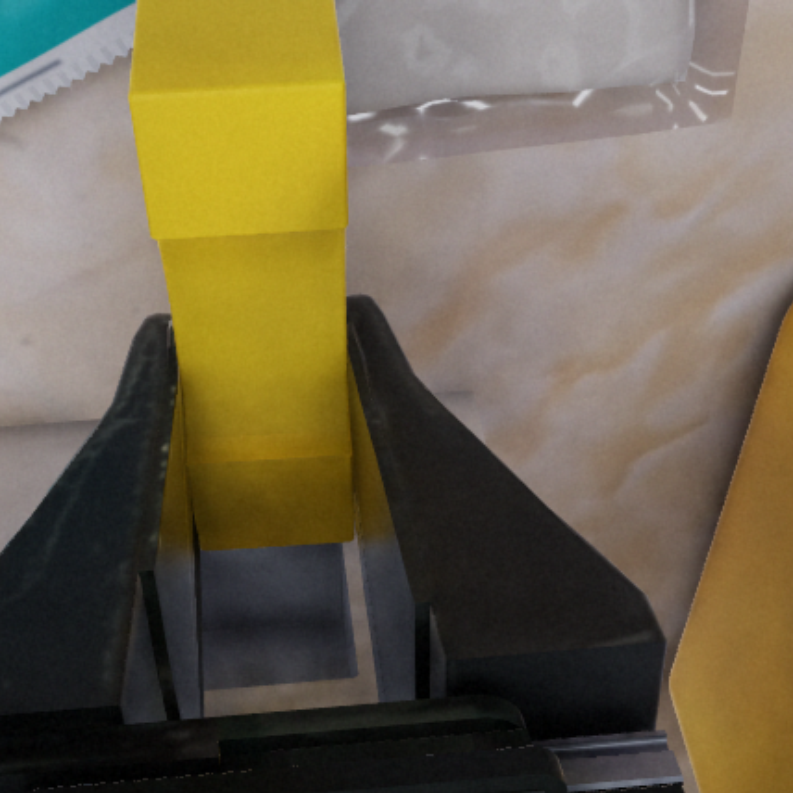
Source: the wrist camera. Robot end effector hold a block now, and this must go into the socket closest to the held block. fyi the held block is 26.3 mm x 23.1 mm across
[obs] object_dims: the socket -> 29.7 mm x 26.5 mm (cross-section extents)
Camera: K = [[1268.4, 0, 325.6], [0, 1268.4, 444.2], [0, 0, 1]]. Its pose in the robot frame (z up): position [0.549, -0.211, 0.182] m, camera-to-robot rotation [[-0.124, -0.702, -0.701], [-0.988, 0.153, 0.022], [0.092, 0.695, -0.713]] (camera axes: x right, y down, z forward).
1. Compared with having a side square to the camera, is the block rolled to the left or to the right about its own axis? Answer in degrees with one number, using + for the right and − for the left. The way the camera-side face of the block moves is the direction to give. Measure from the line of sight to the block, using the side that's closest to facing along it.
-2
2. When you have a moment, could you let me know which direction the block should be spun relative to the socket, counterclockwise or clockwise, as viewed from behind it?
Counterclockwise
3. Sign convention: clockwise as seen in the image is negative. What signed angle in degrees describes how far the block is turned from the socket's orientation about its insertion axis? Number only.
-2
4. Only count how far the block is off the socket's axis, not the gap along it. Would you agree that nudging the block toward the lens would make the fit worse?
No
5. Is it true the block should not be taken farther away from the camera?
Yes
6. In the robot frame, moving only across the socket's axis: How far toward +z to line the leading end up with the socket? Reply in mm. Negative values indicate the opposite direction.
6
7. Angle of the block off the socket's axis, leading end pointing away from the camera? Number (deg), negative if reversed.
2
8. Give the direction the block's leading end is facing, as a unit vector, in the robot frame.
[-1.00, 0.09, -0.03]
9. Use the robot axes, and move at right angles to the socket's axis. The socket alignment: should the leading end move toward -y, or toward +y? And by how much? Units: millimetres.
2 mm +y
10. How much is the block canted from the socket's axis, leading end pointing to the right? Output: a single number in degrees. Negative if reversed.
0
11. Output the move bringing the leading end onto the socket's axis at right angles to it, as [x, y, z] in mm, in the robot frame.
[0.2, 2.5, 5.8]
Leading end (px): [274, 483]
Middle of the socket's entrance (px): [270, 610]
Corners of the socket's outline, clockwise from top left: [189, 549], [341, 536], [359, 677], [190, 692]
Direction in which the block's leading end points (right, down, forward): [0.03, 0.69, 0.72]
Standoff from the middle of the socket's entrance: 24 mm
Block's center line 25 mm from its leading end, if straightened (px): [264, 361]
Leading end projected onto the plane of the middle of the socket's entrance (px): [282, 581]
